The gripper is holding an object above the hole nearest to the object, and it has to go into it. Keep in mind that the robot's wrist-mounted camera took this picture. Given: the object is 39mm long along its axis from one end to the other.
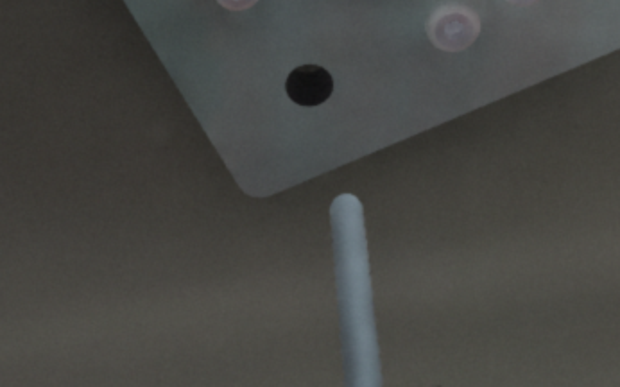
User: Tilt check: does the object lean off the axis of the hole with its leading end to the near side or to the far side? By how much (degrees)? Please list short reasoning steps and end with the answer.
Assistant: If it were straight, the object would be seen about 34° from end-on
It's seen about 35° from end-on
Its tail end leans 35 - 34 = 1° to the far side, so its leading end points to the near side
Answer: near side, 1°
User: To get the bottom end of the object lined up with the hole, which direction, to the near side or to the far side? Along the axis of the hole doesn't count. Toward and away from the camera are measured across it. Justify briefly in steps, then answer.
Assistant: Leading end at (345, 205), hole at (309, 85)
Gap along the axis ≈ 30.3 mm
Pushed straight in, it lands at (332, 66)
Its miss has a component of 16.8 px to the near side
Scale that way ≈ 7.13 px/mm
Offset = 16.8 / 7.13 = 2.4 mm
Answer: far side
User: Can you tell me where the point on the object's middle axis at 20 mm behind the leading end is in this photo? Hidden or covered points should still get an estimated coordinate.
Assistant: (358, 337)
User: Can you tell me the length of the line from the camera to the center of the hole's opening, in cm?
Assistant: 15.8 cm
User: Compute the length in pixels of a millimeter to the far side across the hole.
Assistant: 7.1
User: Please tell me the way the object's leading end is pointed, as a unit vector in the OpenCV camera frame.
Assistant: [-0.04, -0.46, 0.89]
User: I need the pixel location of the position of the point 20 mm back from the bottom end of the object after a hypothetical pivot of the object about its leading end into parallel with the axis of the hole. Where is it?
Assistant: (358, 334)
